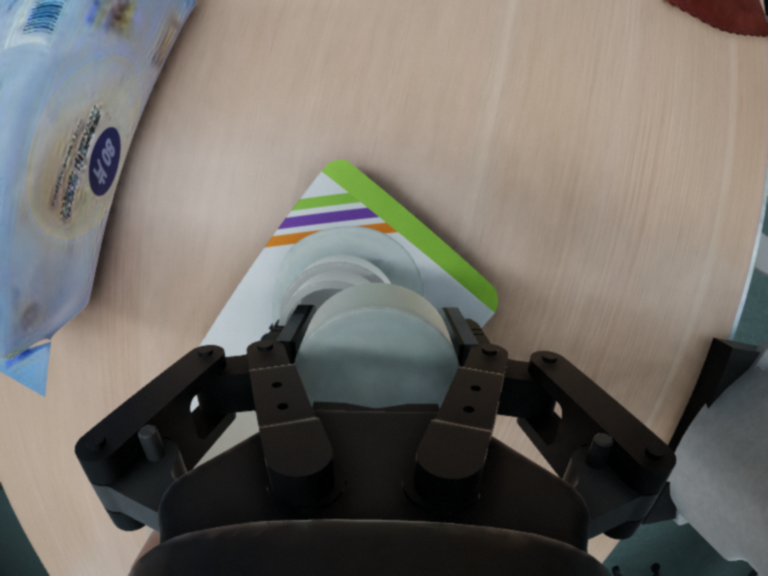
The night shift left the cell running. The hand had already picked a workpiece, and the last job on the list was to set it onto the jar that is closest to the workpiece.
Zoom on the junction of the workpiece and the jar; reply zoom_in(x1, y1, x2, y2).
zoom_in(240, 150, 590, 500)
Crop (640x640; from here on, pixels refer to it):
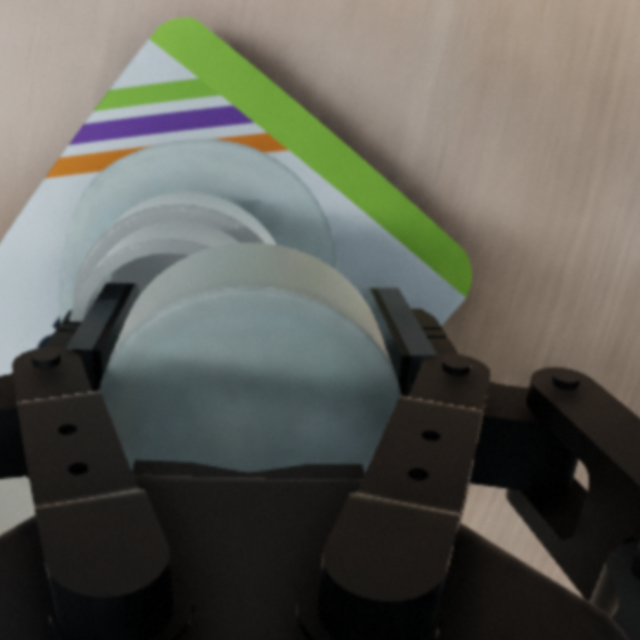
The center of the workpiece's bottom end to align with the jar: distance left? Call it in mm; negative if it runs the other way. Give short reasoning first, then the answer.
Leading end at [250, 369], jar at [171, 343]
Gap along the axis ≈ 5.3 mm
Pushed straight on, it lands at [251, 359]
Its miss has a component of 81.3 px right
Scale that way ≈ 4.85 px/mm
Offset = 81.3 / 4.85 = 16.8 mm
Answer: 16.8
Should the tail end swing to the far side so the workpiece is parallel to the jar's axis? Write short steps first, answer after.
If it were straight, the workpiece would be seen about 23° from end-on
It's seen about 28° from end-on
Its tail end leans 28 - 23 = 5° to the far side, so its leading end points to the near side
Answer: no
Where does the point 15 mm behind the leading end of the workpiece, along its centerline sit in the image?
[250, 408]
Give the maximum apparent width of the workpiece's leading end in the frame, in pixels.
264 px
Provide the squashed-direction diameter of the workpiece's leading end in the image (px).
232 px
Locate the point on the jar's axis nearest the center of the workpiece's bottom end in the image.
[168, 352]
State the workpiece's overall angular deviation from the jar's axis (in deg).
5°
